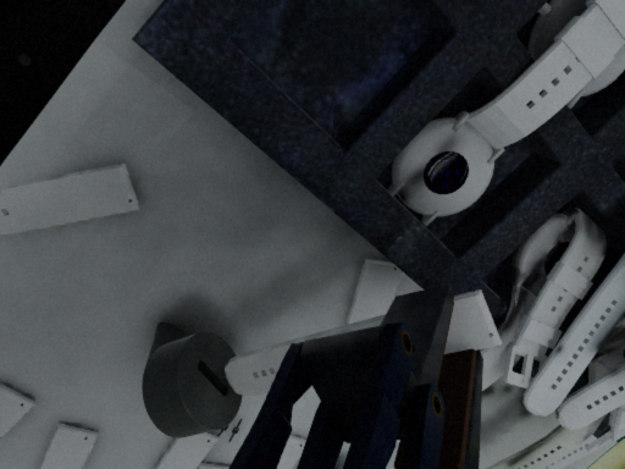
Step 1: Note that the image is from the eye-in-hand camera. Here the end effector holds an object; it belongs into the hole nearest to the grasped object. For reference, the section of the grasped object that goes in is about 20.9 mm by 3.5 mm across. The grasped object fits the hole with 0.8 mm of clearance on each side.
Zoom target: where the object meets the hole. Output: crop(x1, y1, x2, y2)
crop(160, 300, 300, 440)
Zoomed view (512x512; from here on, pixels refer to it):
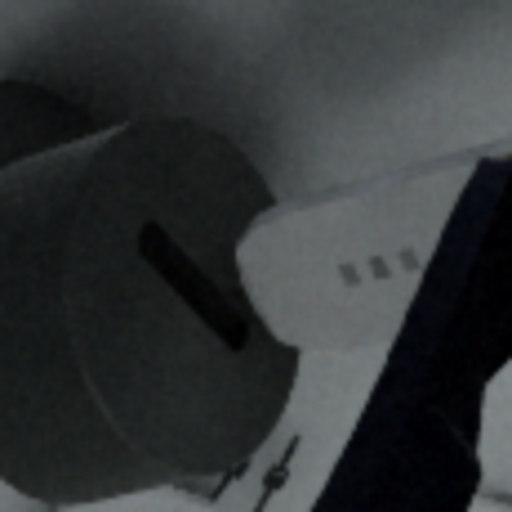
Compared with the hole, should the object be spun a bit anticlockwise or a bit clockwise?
anticlockwise
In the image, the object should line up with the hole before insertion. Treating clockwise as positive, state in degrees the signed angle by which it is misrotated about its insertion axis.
+20°
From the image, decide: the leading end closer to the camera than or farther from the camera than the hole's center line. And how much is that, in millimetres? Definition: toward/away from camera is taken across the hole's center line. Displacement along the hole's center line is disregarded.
5 mm farther
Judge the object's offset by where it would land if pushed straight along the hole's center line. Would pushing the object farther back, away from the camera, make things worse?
Yes
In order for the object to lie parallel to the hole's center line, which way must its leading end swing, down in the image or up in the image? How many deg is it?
2 degrees down
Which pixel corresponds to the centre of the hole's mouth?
(194, 287)
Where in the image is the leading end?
(250, 292)
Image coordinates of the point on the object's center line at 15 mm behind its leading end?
(344, 270)
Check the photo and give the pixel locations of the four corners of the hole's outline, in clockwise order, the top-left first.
(148, 213), (252, 326), (240, 359), (133, 246)
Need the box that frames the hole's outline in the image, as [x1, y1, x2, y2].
[133, 213, 252, 359]
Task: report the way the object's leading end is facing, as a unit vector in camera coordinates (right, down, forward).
[-0.85, 0.32, 0.42]
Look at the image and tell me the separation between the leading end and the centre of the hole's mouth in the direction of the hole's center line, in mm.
5
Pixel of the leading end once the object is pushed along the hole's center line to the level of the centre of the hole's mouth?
(223, 300)
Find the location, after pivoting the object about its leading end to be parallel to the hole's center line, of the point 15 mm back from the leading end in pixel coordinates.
(344, 266)
